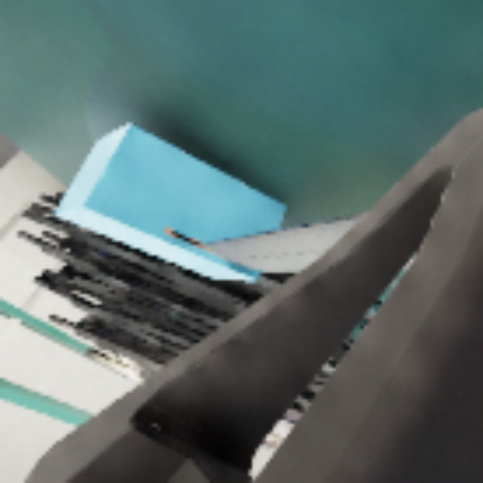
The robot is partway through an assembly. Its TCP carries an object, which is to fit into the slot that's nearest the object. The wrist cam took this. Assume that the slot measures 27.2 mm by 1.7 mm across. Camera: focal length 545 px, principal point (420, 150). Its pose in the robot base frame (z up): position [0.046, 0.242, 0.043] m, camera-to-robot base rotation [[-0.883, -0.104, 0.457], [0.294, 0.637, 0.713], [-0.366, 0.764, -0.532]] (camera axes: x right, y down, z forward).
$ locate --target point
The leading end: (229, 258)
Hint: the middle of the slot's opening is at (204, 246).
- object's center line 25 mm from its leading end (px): (249, 256)
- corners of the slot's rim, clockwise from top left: (173, 230), (234, 257), (233, 261), (171, 235)
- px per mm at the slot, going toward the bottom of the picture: 2.6
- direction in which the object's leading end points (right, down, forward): [-0.57, 0.18, 0.80]
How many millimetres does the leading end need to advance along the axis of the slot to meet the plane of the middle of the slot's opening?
Can't tell exactly from this far: probably 0 to 24 mm. A closer look would help.
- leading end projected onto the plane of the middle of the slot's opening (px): (224, 258)
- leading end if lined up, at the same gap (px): (209, 246)
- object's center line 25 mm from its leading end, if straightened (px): (261, 258)
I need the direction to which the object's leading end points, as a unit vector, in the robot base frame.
[0.85, 0.52, -0.08]
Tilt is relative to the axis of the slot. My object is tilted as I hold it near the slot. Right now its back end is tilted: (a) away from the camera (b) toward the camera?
b
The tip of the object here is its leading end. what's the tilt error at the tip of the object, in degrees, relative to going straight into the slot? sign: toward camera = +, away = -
-10°
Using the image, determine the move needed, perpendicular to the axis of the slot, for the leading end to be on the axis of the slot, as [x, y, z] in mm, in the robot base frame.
[3.6, -8.9, 0.6]
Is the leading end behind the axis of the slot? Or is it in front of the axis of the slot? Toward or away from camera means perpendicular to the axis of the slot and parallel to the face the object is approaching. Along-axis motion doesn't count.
behind
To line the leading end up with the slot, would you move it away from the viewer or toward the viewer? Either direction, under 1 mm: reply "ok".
toward
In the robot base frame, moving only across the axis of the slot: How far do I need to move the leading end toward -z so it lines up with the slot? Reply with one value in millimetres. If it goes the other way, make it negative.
-1
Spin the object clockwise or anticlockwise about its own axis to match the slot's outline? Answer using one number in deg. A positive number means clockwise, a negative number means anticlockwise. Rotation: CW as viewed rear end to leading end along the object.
-1
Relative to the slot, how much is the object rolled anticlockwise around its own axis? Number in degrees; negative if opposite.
-1
